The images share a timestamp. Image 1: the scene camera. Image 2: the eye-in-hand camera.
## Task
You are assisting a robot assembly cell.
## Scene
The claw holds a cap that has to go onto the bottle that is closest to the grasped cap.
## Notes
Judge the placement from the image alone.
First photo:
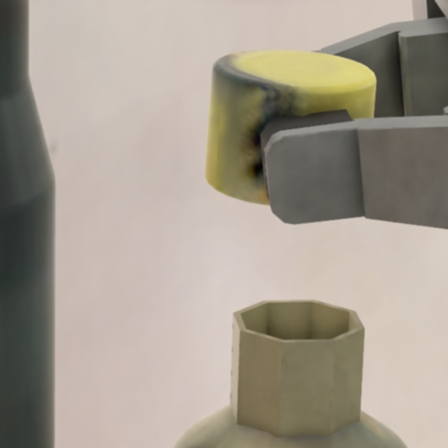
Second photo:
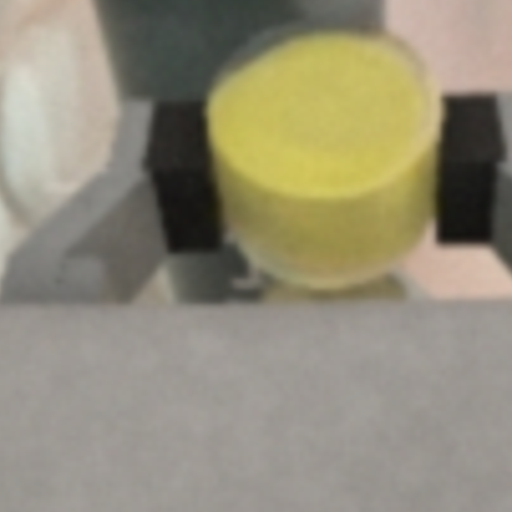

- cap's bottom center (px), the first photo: (285,185)
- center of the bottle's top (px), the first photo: (298,320)
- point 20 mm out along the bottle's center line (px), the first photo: (301,229)
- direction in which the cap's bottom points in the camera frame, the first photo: [-0.07, 0.94, 0.33]
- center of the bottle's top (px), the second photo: (335,313)
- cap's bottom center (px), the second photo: (329,198)
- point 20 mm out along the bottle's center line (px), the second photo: (332,252)
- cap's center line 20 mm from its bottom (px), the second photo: (324,120)
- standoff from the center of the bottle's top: 29.7 mm
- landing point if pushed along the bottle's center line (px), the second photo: (333,295)
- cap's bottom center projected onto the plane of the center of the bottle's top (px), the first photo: (280,320)
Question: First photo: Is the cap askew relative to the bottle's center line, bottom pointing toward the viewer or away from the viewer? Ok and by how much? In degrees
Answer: 0°
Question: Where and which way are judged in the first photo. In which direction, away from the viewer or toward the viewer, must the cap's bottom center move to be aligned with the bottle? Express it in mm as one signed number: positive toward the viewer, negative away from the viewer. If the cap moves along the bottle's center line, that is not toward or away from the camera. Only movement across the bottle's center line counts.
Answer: -0.7
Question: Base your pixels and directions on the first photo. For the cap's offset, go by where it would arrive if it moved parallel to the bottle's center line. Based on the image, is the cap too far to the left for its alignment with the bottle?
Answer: Yes
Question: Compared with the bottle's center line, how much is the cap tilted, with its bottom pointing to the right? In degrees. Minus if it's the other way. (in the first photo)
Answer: -2
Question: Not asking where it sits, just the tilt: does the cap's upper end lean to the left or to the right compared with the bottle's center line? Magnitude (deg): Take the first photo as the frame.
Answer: right, 2°
